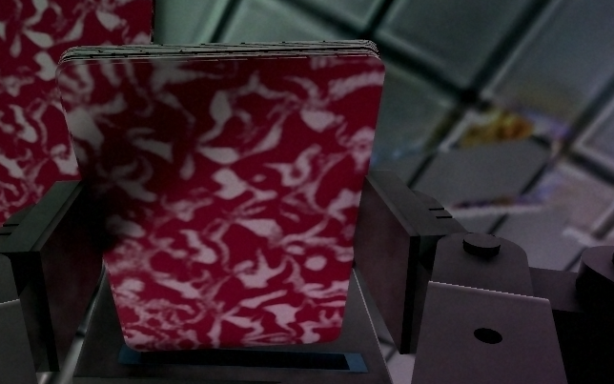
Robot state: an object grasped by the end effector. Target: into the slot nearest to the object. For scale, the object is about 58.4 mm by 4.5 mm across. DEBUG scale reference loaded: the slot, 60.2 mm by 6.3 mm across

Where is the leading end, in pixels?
(233, 340)
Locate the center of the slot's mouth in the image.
(244, 358)
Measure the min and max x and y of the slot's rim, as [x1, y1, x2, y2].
[137, 346, 350, 370]
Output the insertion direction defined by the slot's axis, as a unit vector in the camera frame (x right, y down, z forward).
[-0.10, 0.87, 0.48]
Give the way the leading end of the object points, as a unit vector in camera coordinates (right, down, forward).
[0.00, 0.74, 0.67]
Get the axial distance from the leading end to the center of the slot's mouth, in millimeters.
6 mm
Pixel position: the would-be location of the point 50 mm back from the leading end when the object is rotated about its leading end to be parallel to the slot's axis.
(250, 182)
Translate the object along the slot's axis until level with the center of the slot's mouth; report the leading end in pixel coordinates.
(231, 357)
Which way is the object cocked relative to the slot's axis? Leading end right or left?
Right
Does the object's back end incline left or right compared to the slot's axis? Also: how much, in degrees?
Left, 5°
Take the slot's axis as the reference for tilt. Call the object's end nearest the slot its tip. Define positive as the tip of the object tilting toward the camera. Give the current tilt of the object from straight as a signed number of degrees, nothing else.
-14
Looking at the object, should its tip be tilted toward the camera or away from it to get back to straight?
toward
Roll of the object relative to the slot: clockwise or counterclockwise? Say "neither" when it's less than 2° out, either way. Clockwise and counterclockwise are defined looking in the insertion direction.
neither
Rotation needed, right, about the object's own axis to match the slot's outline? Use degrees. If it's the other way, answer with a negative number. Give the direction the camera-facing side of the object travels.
-1
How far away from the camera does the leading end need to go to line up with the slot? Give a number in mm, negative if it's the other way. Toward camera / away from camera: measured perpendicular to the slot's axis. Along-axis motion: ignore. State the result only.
0
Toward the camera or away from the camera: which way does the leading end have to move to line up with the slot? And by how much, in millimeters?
0 mm
